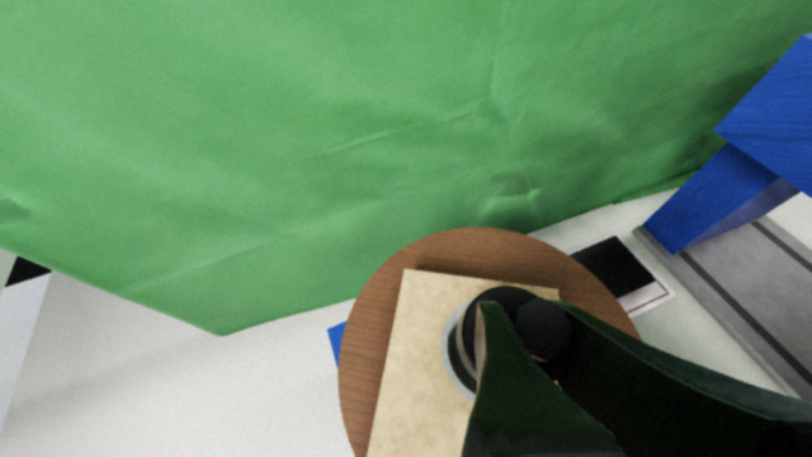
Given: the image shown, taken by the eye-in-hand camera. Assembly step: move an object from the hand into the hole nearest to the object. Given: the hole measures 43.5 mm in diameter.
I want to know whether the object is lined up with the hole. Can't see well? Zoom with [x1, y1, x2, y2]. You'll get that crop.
[380, 237, 600, 457]
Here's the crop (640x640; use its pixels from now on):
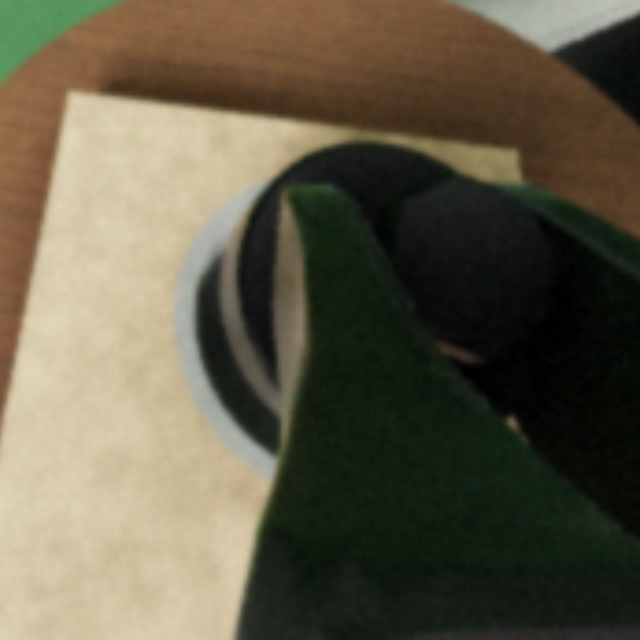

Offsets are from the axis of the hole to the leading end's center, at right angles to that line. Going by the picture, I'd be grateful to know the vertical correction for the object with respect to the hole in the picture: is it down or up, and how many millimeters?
Down, 2.0 mm

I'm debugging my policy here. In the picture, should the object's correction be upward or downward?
Downward

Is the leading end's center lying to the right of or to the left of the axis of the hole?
Right

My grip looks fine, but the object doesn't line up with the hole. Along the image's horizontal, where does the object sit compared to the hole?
To the right of it.

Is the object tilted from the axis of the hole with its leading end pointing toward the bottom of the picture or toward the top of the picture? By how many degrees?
Up, 7°

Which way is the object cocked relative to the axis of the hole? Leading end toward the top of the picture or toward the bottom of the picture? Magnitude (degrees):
Up, 7°

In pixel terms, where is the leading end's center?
[355, 301]

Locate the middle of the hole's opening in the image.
[332, 324]

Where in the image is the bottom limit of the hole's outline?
[355, 480]

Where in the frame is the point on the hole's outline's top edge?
[312, 191]

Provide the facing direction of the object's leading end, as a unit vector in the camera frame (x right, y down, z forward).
[-0.02, 0.44, 0.90]

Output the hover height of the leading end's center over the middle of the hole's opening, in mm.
6.6 mm

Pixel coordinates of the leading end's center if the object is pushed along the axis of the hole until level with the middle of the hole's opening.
[347, 310]

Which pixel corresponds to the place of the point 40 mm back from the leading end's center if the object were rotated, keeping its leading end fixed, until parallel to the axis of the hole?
[418, 221]
